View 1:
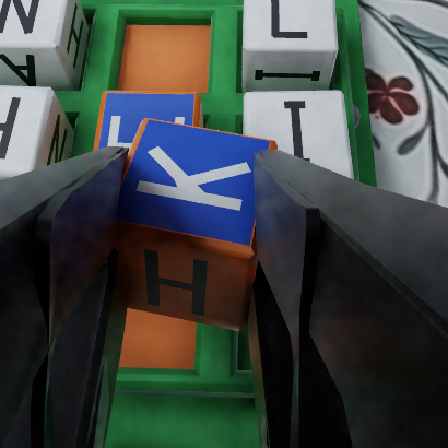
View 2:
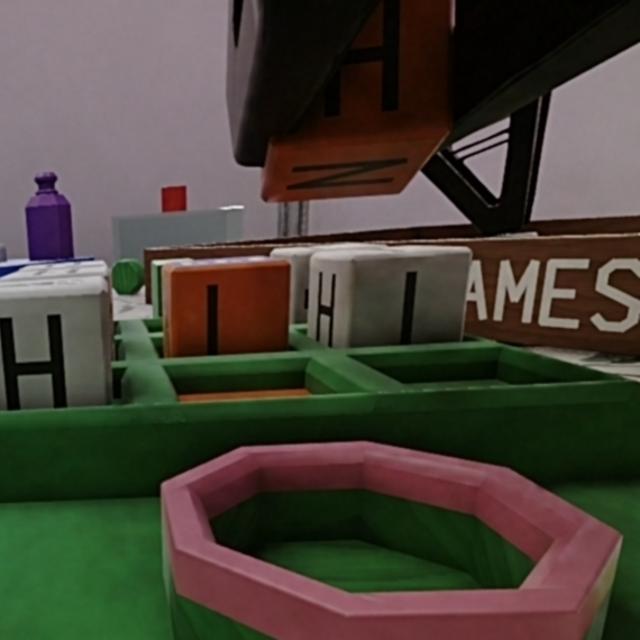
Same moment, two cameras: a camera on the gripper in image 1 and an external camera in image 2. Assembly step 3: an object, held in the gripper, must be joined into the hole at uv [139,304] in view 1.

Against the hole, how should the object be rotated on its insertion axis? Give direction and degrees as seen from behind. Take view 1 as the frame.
Anticlockwise 10°
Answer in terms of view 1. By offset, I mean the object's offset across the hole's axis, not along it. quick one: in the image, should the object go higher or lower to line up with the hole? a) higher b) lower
b
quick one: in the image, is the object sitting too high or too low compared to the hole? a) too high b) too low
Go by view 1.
a
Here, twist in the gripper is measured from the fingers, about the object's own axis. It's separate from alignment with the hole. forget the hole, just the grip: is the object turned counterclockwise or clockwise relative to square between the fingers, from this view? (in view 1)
clockwise
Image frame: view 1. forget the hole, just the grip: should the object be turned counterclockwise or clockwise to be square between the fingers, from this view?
counterclockwise
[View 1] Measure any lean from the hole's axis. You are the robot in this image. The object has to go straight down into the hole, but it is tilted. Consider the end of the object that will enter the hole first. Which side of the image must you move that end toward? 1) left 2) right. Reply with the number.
2
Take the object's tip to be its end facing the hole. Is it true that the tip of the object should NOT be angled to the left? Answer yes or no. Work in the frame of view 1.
yes
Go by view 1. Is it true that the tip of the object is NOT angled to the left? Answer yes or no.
no
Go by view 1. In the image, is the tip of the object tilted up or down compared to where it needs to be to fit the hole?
down
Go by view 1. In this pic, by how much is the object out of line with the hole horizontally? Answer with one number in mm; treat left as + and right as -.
-12 mm
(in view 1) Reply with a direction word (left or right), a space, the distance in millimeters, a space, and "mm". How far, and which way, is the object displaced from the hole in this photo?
right 12 mm
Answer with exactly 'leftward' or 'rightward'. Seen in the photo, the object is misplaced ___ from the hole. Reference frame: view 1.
rightward
